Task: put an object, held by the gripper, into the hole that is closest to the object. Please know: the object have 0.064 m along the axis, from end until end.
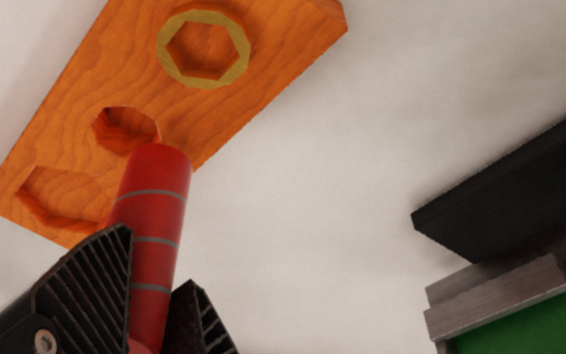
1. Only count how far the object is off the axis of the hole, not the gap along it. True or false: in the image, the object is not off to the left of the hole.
True
